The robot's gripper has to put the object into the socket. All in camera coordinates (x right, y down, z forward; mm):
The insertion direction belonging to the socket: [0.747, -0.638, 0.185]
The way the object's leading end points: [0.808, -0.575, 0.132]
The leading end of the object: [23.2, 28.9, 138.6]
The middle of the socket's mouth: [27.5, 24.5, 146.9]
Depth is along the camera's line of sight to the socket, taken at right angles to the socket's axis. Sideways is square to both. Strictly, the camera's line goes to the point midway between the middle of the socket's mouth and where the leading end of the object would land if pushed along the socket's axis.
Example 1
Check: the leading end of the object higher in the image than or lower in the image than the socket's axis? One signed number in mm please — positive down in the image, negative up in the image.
2.3
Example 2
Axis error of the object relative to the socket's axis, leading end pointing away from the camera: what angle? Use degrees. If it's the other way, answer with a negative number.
-1.7
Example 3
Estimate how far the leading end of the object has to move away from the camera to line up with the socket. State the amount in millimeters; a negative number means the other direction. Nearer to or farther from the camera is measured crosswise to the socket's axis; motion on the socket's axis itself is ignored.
6.7
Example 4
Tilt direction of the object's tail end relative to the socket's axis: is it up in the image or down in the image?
Up
